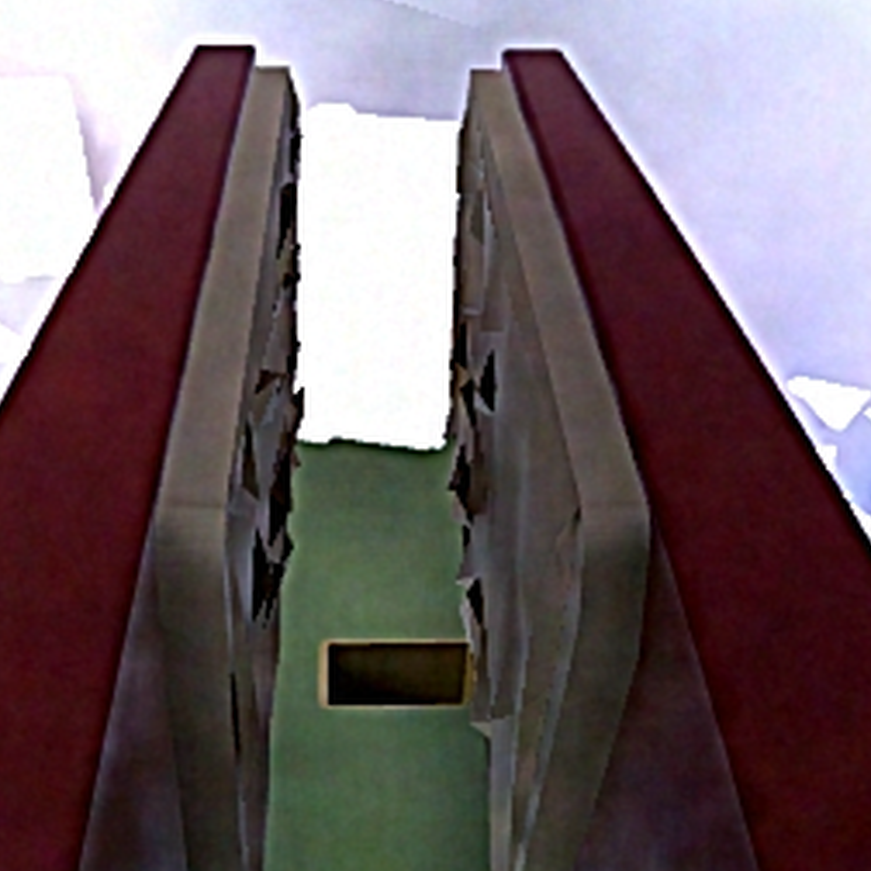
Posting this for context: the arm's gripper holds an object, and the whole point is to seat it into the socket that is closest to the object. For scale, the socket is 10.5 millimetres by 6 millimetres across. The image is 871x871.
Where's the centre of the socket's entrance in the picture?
(400,673)
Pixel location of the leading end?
(374,433)
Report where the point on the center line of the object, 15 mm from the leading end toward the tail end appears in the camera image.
(381,207)
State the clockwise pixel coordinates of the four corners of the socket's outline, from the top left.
(326,643), (470,641), (477,703), (326,705)
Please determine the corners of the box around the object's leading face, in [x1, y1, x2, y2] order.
[290, 407, 456, 461]
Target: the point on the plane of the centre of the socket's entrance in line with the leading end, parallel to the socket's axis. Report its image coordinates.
(368,640)
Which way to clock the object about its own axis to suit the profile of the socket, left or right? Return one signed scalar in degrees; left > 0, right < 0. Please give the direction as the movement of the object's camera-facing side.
-17
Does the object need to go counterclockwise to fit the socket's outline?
Yes
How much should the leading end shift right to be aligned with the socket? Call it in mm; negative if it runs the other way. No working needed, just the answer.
+2.4
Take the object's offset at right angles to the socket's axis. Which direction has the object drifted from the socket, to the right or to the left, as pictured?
It has drifted to the left.
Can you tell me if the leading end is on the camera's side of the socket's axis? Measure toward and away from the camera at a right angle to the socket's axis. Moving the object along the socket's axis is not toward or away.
No
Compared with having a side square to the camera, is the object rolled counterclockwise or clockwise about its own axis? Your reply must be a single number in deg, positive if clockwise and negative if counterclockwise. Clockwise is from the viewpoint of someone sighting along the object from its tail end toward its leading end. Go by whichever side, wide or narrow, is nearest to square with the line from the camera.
+14
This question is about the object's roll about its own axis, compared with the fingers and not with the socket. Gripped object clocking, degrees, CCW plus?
-16°
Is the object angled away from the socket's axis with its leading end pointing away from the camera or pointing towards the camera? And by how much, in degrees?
12 degrees towards
